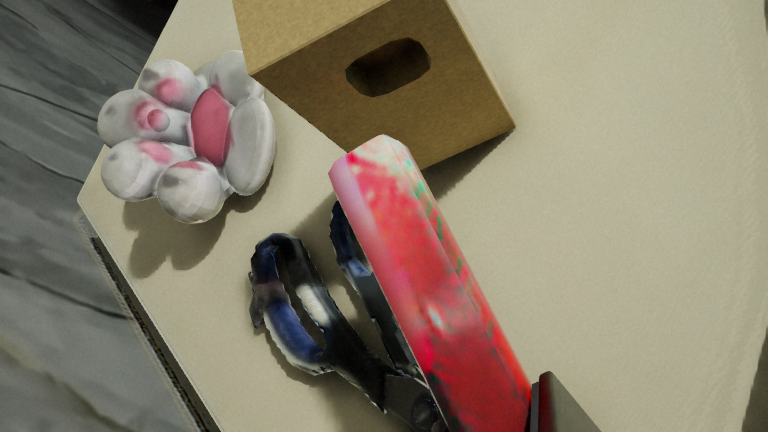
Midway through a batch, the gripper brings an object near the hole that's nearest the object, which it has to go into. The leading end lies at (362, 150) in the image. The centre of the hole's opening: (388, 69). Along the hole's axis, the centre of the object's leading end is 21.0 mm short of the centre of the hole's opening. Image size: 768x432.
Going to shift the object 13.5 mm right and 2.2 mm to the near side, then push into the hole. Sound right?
Not yet. Swing the object's rear end 10 degrees left and 9 degrees to the near side, pivoting on its leading end. Then make that move, and slide it straight in.
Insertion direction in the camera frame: [-0.25, -0.88, 0.39]
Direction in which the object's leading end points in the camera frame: [-0.43, -0.87, 0.25]
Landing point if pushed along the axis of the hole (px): (344, 87)
